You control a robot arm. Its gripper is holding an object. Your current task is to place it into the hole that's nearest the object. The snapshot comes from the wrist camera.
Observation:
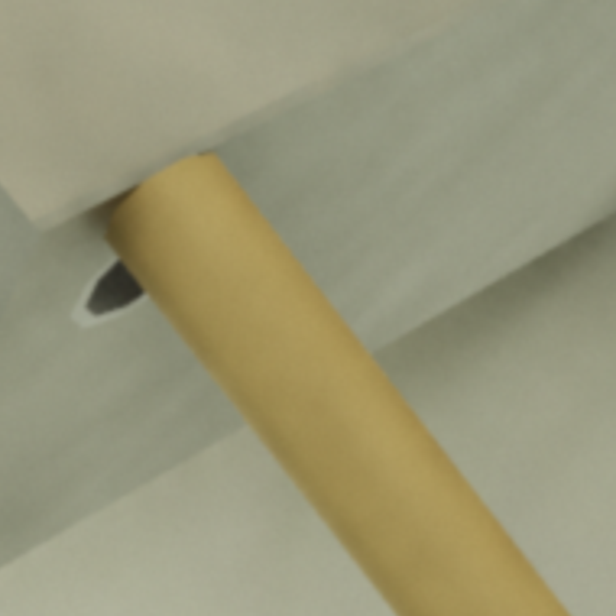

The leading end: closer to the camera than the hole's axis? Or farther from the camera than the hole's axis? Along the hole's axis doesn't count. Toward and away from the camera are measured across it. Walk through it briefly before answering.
Leading end at (165, 202), hole at (149, 263)
Gap along the axis ≈ 0.5 mm
Pushed straight in, it lands at (157, 193)
Its miss has a component of 49.2 px closer to the camera
Scale that way ≈ 6.27 px/mm
Offset = 49.2 / 6.27 = 7.8 mm
Answer: Closer
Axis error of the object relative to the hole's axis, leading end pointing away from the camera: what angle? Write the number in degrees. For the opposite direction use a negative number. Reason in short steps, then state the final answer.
If it were straight, the object would be seen about 73° from end-on
It's seen about 67° from end-on
Its rear end leans 73 - 67 = 6° closer to the camera, so its leading end points farther from the camera
Answer: +6
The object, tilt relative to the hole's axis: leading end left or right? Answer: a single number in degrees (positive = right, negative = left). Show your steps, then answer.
Leading end at (165, 202)
20 mm back along its center line: (418, 529)
If it were straight, that would be at (436, 526)
The difference has a component of 15.9 px left
At about 21.91 px/mm, that's 15.9 / 21.91 = 0.7 mm
Its rear end leans asin(0.7 / 20) = 2° that way, so its leading end points right
Answer: +2
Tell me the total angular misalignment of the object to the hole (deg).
6°
